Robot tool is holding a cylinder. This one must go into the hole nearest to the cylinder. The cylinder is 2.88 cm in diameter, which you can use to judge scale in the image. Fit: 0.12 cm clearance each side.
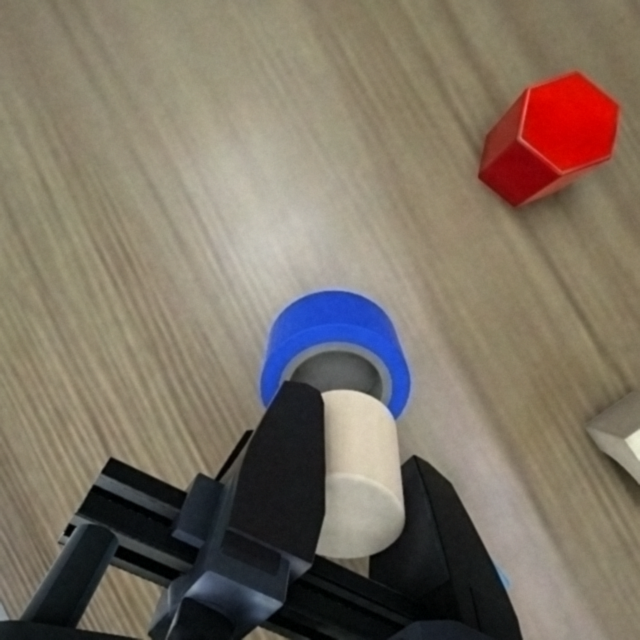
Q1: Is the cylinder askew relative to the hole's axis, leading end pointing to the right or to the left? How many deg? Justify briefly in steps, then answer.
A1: Leading end at (344, 429)
20 mm back along its center line: (341, 486)
If it were straight, that would be at (349, 485)
The difference has a component of 7.9 px to the left
At about 4.14 px/mm, that's 7.9 / 4.14 = 1.9 mm
Its rear end leans asin(1.9 / 20) = 5° that way, so its leading end points to the right
So: 5 degrees right
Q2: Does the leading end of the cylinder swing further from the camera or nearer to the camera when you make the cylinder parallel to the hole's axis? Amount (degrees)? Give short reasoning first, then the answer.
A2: Leading end at (344, 429)
20 mm back along its center line: (341, 486)
If it were straight, that would be at (349, 485)
The difference has a component of 1.1 px further from the camera
At about 2.95 px/mm, that's 1.1 / 2.95 = 0.4 mm
Its rear end leans asin(0.4 / 20) = 1° that way, so its leading end points nearer to the camera
So: 1 degree further
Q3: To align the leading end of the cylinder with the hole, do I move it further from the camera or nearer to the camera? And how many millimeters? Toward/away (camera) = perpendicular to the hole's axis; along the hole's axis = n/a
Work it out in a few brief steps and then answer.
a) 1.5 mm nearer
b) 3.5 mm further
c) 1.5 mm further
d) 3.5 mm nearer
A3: Leading end at (344, 429), hole at (335, 390)
Gap along the axis ≈ 22.8 mm
Pushed straight in, it lands at (340, 381)
Its miss has a component of 8.7 px nearer to the camera
Scale that way ≈ 2.49 px/mm
Offset = 8.7 / 2.49 = 3.5 mm
So: b
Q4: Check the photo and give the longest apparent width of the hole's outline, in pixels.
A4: 94
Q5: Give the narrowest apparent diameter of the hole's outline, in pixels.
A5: 76
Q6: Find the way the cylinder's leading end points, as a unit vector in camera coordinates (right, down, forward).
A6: [0.08, -0.48, 0.87]
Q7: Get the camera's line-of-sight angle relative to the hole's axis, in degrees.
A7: 37
